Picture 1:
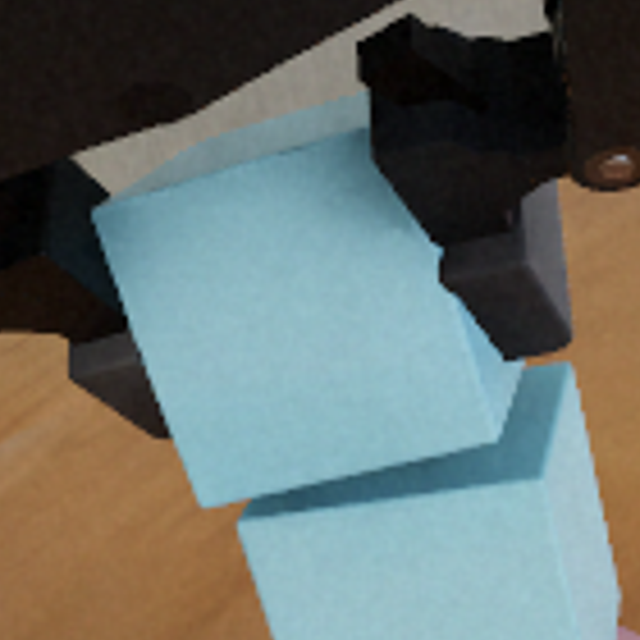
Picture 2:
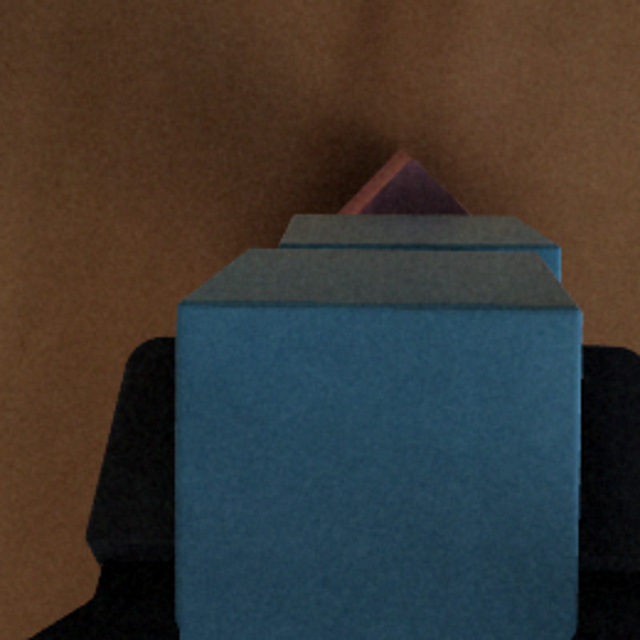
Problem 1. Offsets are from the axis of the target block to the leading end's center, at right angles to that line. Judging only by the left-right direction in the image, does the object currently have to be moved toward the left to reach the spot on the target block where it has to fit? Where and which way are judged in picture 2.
No
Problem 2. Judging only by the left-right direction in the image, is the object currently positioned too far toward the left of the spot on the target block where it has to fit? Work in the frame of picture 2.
Yes
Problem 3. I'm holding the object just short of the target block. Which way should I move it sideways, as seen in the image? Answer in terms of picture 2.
Right.
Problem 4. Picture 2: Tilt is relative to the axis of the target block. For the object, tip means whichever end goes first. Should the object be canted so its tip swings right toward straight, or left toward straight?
Left
